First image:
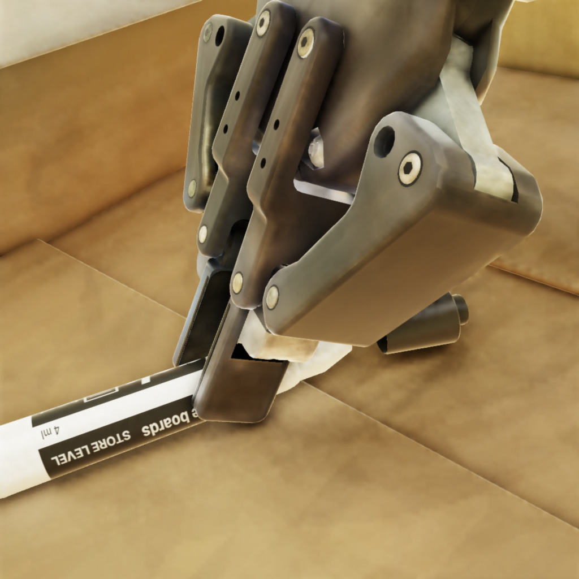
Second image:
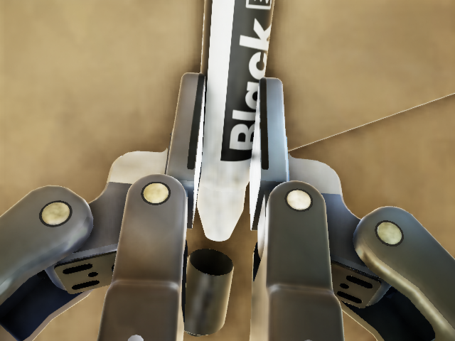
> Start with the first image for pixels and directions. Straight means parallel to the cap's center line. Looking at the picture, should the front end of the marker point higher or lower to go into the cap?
lower
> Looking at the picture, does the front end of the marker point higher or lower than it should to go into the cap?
higher
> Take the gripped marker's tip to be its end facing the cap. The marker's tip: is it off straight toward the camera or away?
Away, by 6°.
